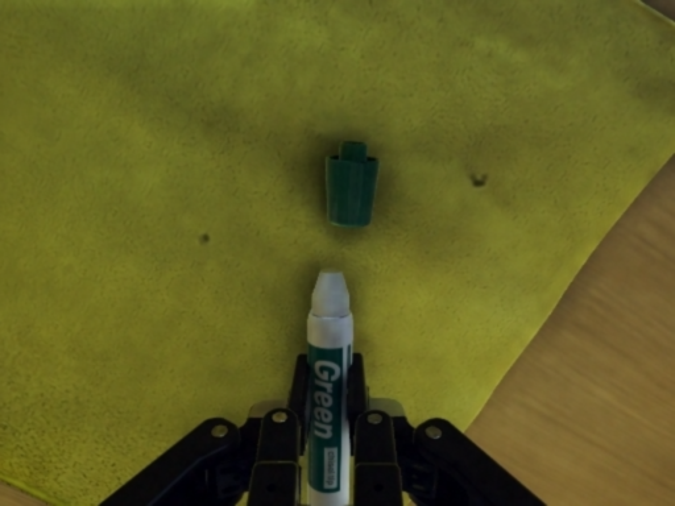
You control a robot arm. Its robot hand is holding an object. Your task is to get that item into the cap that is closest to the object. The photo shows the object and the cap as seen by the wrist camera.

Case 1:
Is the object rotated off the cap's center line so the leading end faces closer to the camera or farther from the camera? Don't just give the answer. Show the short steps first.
Leading end at (331, 270)
50 mm back along its center line: (329, 390)
If it were straight, that would be at (326, 383)
The difference has a component of 8.2 px closer to the camera
At about 1.47 px/mm, that's 8.2 / 1.47 = 5.6 mm
Its tail end leans asin(5.6 / 50) = 6° that way, so its leading end points farther from the camera
So: farther

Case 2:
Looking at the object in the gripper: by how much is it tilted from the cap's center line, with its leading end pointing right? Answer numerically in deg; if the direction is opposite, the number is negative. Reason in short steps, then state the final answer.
Leading end at (331, 270)
50 mm back along its center line: (329, 390)
If it were straight, that would be at (326, 383)
The difference has a component of 3.6 px right
At about 2.45 px/mm, that's 3.6 / 2.45 = 1.5 mm
Its tail end leans asin(1.5 / 50) = 2° that way, so its leading end points left
So: -2

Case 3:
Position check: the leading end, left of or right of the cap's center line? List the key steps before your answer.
Leading end at (331, 270), cap at (349, 221)
Gap along the axis ≈ 19.6 mm
Pushed straight in, it lands at (333, 220)
Its miss has a component of 16.4 px left
Scale that way ≈ 2.74 px/mm
Offset = 16.4 / 2.74 = 6.0 mm
So: left
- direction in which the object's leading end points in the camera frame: [0.02, -0.98, -0.21]
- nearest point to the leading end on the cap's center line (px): (346, 271)
